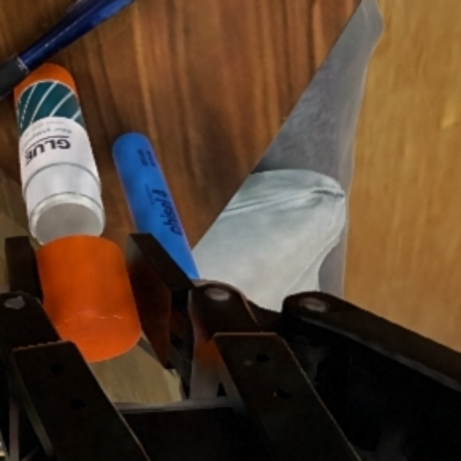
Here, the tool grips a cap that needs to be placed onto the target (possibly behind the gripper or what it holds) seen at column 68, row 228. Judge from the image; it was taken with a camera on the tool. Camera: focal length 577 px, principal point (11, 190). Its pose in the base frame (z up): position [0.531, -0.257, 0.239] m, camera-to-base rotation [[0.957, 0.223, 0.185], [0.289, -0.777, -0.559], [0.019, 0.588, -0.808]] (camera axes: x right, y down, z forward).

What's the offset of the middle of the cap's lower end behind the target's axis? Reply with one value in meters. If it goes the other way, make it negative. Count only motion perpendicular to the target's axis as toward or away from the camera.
-0.0015
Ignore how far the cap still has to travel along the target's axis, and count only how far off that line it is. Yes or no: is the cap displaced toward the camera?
Yes
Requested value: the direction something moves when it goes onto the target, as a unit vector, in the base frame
[0.00, 0.00, -1.00]
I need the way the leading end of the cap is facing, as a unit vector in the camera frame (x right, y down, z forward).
[-0.06, -0.75, 0.66]
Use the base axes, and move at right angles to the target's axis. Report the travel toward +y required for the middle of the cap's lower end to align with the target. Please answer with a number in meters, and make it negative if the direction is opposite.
-0.0016
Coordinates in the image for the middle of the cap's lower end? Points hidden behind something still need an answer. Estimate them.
(75, 262)
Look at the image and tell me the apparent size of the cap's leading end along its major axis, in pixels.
95 px
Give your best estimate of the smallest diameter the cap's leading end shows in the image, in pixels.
52 px
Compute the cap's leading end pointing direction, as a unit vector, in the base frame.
[-0.10, 0.19, -0.98]
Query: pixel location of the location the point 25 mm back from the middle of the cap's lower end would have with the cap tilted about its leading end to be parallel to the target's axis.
(86, 329)
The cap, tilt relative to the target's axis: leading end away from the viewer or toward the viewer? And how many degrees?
Toward, 13°
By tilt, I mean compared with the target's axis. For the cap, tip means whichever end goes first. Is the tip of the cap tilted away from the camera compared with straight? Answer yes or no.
no
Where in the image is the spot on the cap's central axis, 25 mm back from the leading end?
(88, 341)
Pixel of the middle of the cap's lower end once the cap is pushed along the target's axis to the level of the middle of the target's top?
(69, 224)
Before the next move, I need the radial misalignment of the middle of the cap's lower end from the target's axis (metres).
0.0016 m
